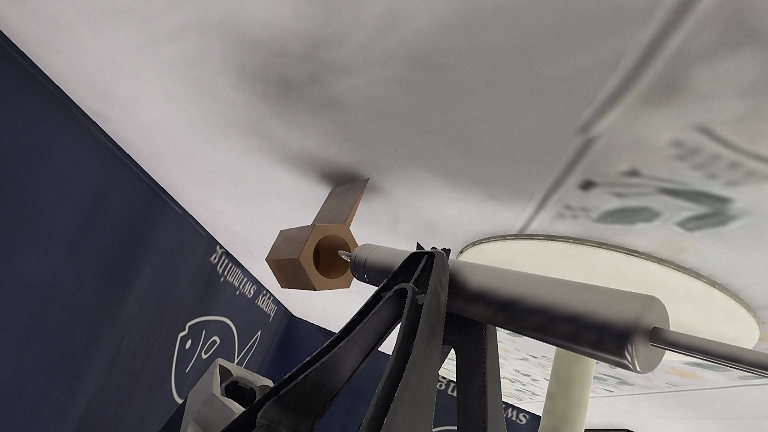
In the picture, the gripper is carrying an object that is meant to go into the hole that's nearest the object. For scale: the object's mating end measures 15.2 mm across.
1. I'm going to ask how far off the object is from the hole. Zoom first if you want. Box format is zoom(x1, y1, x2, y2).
zoom(290, 200, 420, 330)
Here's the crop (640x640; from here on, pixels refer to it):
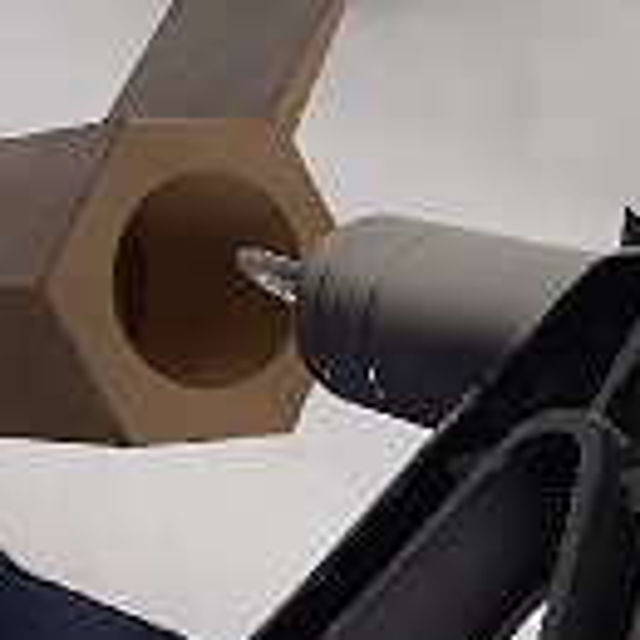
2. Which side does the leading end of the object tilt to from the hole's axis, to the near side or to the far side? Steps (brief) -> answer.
Leading end at (269, 281)
30 mm back along its center line: (462, 329)
If it were straight, that would be at (479, 272)
The difference has a component of 17.0 px to the near side
At about 10.75 px/mm, that's 17.0 / 10.75 = 1.6 mm
Its rear end leans asin(1.6 / 30) = 3° that way, so its leading end points to the far side
=> far side
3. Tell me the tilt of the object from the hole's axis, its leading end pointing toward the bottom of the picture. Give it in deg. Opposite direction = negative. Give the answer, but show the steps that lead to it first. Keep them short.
Leading end at (269, 281)
30 mm back along its center line: (462, 329)
If it were straight, that would be at (479, 272)
The difference has a component of 56.5 px toward the bottom of the picture
At about 13.49 px/mm, that's 56.5 / 13.49 = 4.2 mm
Its rear end leans asin(4.2 / 30) = 8° that way, so its leading end points toward the top of the picture
=> -8
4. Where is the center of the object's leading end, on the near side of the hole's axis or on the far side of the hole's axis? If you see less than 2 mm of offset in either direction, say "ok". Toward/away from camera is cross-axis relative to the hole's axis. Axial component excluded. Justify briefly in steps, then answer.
Leading end at (269, 281), hole at (211, 279)
Gap along the axis ≈ 10.1 mm
Pushed straight in, it lands at (210, 284)
Its miss has a component of 0.6 px to the near side
Scale that way ≈ 9.74 px/mm
Offset = 0.6 / 9.74 = 0.1 mm
=> ok
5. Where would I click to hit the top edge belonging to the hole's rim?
(207, 169)
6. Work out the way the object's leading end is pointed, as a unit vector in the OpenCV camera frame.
[-0.55, -0.04, 0.83]
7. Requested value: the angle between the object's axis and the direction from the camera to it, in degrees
29 deg
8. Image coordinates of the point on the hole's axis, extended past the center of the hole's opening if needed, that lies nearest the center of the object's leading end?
(270, 276)
